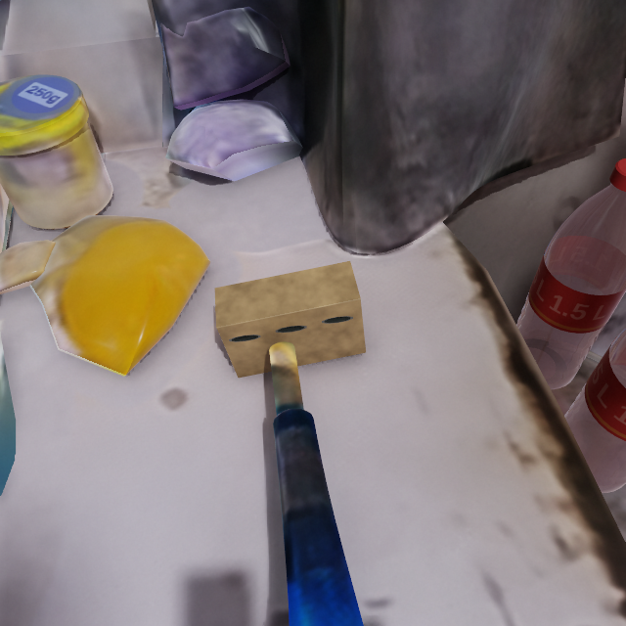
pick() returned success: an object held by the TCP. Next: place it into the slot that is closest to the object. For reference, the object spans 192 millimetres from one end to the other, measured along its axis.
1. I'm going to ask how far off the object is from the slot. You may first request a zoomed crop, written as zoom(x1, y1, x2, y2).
zoom(210, 310, 330, 430)
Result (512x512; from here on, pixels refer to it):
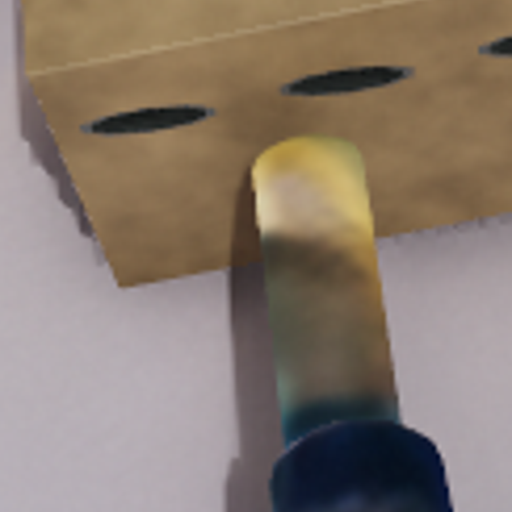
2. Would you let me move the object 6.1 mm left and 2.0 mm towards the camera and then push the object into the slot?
No. That move goes the wrong way. Tilt the object's back end 9 degrees away from the camera, pivoting on its leading end. Move the object 6.1 mm right and 2.0 mm towards the camera. Then guide it straight in.
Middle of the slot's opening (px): [346, 81]
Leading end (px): [303, 136]
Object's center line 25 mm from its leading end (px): [324, 285]
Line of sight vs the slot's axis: 51 degrees
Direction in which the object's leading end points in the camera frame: [-0.13, -0.63, 0.76]
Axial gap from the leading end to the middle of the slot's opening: 6.0 mm
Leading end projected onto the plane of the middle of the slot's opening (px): [298, 98]
